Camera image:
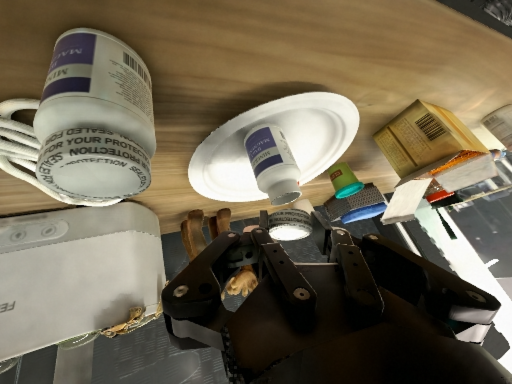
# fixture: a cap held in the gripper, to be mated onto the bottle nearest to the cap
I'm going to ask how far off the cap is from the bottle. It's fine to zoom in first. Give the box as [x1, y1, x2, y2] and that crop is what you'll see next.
[240, 160, 340, 260]
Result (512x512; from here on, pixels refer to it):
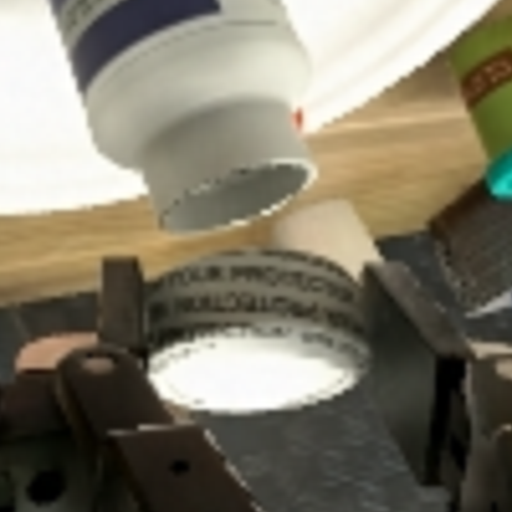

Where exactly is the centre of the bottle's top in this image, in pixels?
[237, 200]

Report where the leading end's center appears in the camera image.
[246, 295]

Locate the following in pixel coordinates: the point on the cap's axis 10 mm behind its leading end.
[252, 346]

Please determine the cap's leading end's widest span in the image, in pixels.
217

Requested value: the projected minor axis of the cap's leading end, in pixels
95

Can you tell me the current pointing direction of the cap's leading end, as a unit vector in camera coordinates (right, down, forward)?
[-0.01, -0.83, 0.56]

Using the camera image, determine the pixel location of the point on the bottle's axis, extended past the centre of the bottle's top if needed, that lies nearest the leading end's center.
[271, 290]

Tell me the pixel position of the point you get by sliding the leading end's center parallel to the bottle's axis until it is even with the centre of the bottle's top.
[212, 203]

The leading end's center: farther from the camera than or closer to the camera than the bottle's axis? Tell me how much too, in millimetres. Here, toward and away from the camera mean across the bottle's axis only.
Can't tell exactly from this view: somewhere between 9 mm closer and 5 mm farther. A closer look or another angle would help.

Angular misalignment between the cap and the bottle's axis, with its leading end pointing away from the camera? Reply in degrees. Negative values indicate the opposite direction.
14.2

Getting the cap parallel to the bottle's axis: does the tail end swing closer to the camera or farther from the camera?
Farther

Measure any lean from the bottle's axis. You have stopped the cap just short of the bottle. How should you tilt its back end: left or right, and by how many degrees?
Right, 12.0°

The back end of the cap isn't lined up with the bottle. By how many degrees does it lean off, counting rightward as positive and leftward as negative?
-12.0°
